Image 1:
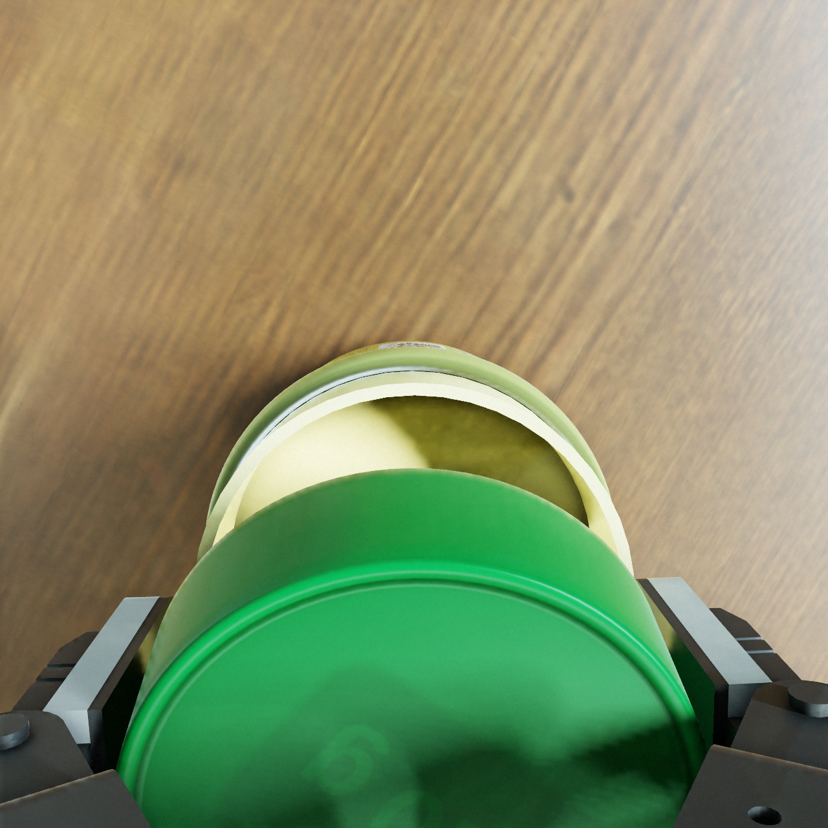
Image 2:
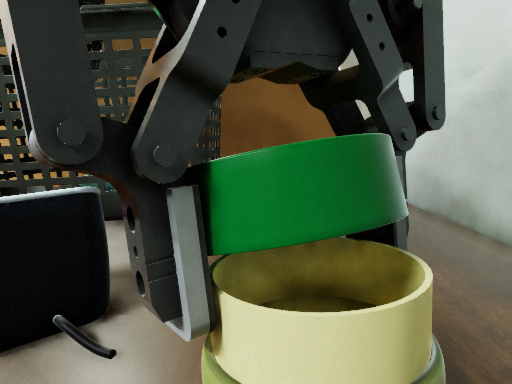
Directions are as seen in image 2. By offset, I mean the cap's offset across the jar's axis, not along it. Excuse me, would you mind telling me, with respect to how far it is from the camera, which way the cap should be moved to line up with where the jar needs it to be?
Nearer the camera
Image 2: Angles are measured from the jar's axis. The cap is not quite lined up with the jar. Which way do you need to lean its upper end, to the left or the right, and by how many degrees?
To the right, 8°
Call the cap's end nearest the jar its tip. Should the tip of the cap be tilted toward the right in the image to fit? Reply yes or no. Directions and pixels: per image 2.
no
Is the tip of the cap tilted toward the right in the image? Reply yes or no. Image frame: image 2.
yes
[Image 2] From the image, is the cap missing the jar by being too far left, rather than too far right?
Yes
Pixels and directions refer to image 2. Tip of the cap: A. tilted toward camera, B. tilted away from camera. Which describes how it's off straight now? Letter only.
A
